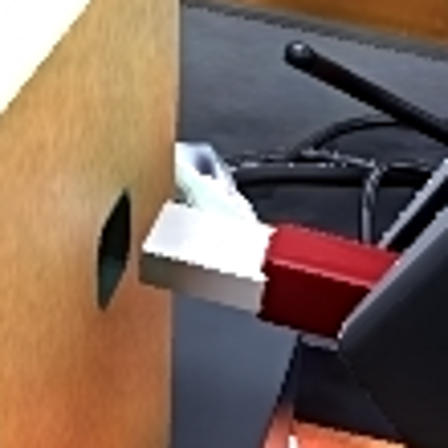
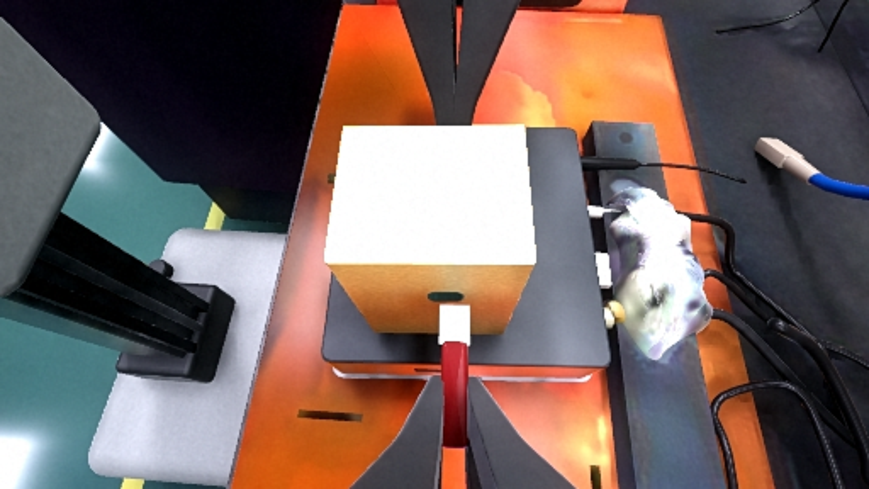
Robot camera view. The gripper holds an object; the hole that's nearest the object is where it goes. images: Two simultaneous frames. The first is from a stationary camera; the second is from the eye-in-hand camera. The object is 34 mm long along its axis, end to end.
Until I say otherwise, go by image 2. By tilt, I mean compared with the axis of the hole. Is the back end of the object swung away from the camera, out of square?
Yes
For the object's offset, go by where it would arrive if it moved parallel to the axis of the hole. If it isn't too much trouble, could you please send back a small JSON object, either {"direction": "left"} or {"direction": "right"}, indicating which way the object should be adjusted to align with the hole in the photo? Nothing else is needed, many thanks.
{"direction": "left"}
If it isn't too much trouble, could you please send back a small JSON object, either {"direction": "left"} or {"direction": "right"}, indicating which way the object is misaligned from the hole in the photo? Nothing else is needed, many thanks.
{"direction": "right"}
